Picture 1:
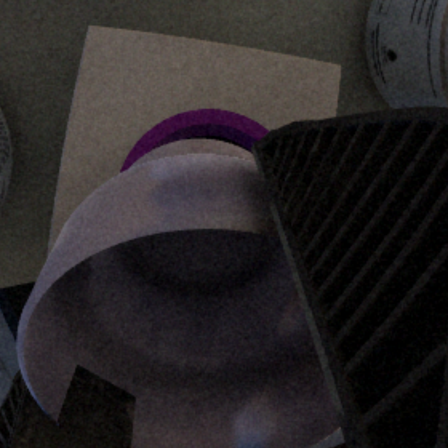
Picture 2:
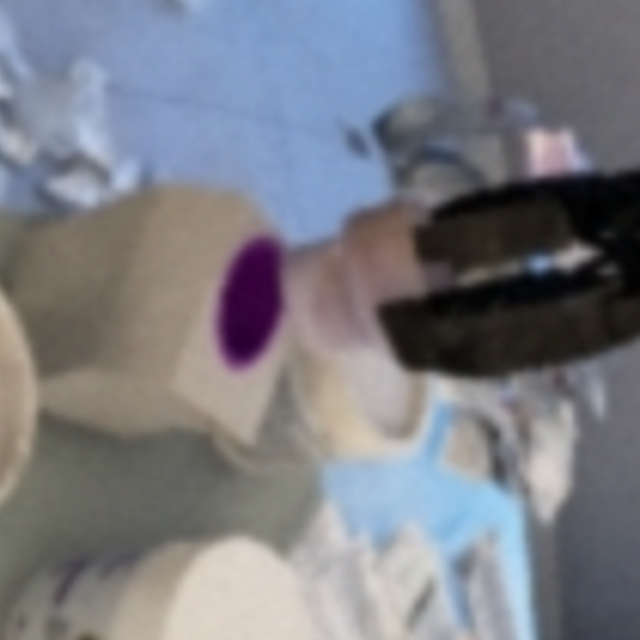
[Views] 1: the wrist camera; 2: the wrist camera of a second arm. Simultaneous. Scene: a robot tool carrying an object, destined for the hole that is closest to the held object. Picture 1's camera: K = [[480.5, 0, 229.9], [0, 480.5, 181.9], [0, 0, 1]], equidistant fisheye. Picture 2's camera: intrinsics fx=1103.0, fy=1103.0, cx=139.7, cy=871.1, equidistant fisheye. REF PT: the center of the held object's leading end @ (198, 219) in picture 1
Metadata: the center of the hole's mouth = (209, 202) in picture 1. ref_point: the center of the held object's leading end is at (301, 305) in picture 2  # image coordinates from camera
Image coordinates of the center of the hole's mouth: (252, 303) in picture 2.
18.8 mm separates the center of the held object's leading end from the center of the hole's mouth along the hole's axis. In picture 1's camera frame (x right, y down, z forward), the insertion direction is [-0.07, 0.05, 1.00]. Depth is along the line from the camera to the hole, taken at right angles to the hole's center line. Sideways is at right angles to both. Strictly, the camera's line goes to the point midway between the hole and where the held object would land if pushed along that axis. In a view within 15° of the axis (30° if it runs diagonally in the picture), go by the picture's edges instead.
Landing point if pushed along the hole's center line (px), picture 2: (259, 295)
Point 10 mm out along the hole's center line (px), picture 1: (209, 202)
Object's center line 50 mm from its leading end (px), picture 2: (421, 275)
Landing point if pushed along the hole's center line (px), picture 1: (198, 217)
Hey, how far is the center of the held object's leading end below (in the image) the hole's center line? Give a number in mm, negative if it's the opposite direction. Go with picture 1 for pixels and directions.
4.5
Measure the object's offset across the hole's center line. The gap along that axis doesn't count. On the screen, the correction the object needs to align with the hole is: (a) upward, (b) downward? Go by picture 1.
(a) upward
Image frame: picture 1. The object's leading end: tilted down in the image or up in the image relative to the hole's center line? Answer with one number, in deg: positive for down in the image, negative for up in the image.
-28
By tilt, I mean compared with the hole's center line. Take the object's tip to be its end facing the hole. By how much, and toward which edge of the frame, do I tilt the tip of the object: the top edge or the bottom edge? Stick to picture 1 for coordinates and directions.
28° toward the bottom edge
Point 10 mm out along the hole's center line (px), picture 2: (275, 308)
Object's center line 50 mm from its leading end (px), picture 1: (204, 359)
